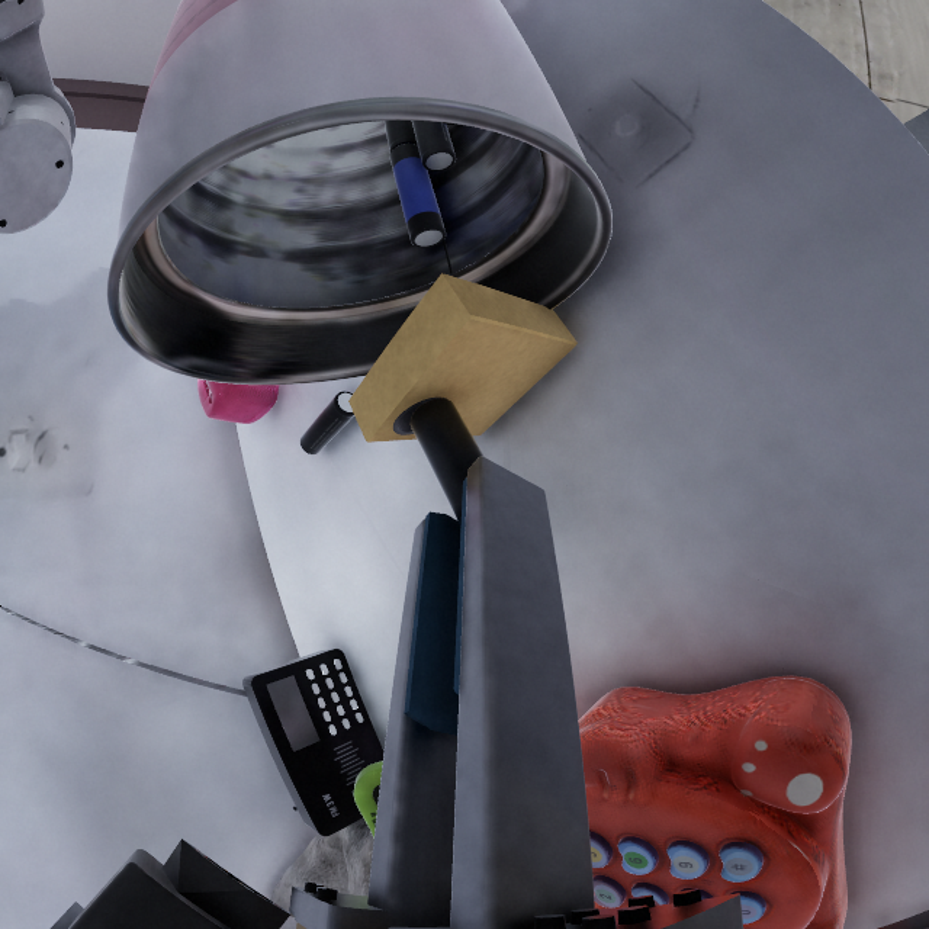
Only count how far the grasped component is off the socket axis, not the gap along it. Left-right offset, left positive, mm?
-3 mm

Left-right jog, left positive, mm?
3 mm

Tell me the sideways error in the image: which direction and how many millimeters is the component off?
Right, 3 mm

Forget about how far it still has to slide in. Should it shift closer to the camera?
No

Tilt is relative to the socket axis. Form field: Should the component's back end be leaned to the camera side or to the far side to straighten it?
The back end should be leaned 9° to the far side.

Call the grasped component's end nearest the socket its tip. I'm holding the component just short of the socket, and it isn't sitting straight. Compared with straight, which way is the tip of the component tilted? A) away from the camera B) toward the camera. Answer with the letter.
A
